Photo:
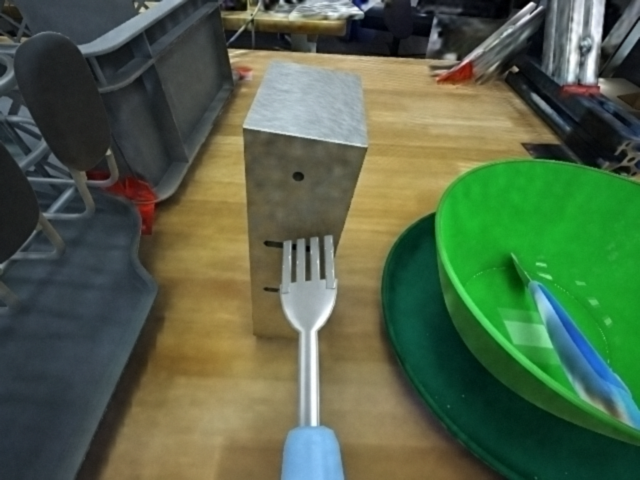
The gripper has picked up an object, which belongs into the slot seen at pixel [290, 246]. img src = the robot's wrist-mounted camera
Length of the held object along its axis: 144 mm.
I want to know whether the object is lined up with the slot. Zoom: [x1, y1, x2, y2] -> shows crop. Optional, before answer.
[180, 130, 530, 480]
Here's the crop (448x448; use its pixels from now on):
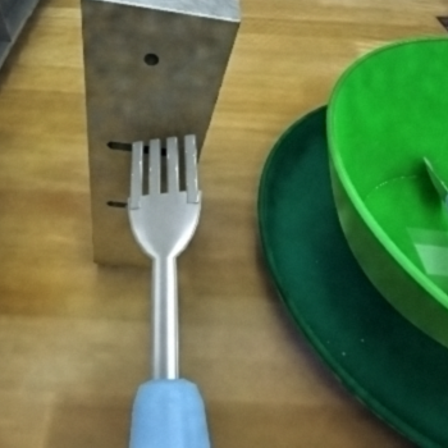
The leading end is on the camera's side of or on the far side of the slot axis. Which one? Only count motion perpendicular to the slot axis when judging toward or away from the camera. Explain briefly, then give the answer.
Leading end at (163, 138), slot at (141, 149)
Gap along the axis ≈ 3.9 mm
Pushed straight in, it lands at (164, 128)
Its miss has a component of 23.7 px towards the camera
Scale that way ≈ 2.27 px/mm
Offset = 23.7 / 2.27 = 10.4 mm
Answer: Camera's side
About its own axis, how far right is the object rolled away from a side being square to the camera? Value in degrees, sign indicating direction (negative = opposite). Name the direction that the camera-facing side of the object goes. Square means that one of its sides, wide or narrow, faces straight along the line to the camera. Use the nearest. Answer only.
-13
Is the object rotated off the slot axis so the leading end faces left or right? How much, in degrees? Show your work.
Leading end at (163, 138)
50 mm back along its center line: (165, 346)
If it were straight, that would be at (143, 338)
The difference has a component of 24.9 px right
At about 5.1 px/mm, that's 24.9 / 5.1 = 4.9 mm
Its rear end leans asin(4.9 / 50) = 6° that way, so its leading end points left
Answer: Left, 6°
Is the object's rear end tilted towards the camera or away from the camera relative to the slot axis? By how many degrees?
Away, 9°
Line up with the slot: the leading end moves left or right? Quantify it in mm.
Left, 6.0 mm
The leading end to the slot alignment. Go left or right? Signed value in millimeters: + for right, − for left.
-6.0
